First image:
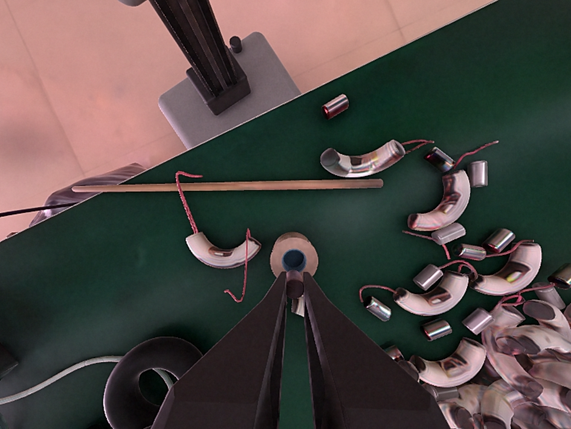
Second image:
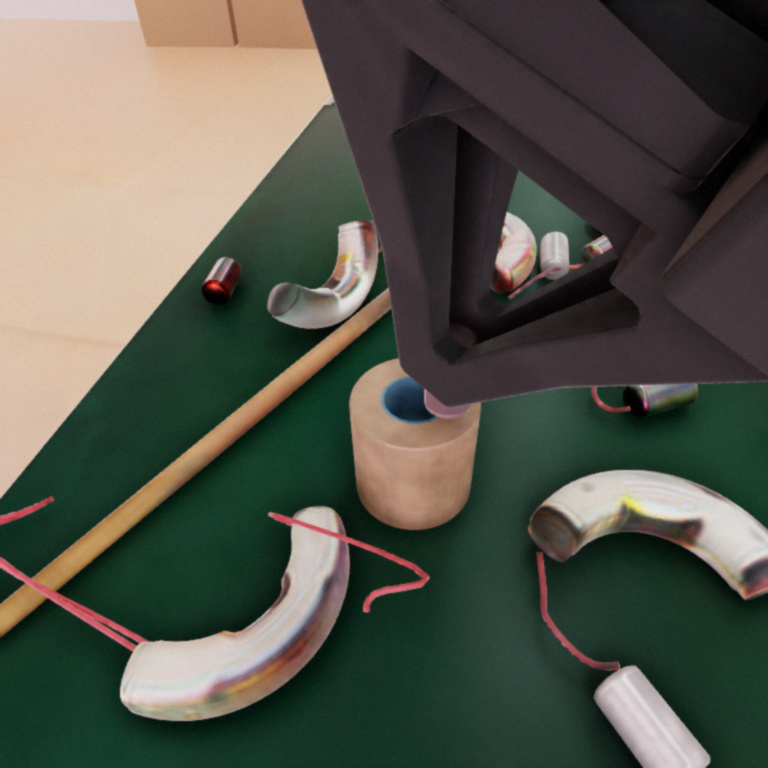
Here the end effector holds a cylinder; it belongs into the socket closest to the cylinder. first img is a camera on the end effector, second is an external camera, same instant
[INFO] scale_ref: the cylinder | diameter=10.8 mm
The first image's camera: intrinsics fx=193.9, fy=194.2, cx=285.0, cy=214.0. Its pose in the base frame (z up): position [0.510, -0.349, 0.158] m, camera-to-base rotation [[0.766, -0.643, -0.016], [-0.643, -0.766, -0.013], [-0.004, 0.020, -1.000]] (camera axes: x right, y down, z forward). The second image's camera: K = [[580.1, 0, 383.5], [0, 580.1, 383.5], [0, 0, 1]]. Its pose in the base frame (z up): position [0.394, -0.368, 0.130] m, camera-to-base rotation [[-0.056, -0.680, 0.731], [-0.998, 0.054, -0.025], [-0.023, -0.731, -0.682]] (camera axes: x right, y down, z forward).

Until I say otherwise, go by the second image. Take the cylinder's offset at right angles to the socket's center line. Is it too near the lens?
Yes
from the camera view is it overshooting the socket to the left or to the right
to the right
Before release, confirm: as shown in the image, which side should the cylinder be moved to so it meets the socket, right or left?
Left
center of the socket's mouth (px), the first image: x=294, y=261
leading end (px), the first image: x=293, y=278
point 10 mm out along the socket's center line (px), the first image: x=294, y=265
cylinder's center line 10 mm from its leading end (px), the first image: x=293, y=283
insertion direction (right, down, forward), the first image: [0.00, -0.02, 1.00]
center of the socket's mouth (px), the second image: x=414, y=398
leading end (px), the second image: x=448, y=403
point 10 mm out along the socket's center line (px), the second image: x=415, y=367
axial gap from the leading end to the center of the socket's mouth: 4.4 mm
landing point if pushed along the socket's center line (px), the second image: x=447, y=417
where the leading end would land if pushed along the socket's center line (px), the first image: x=293, y=275
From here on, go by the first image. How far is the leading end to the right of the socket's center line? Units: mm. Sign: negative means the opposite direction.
-1.9
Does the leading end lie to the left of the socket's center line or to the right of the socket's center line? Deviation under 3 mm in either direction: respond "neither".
neither
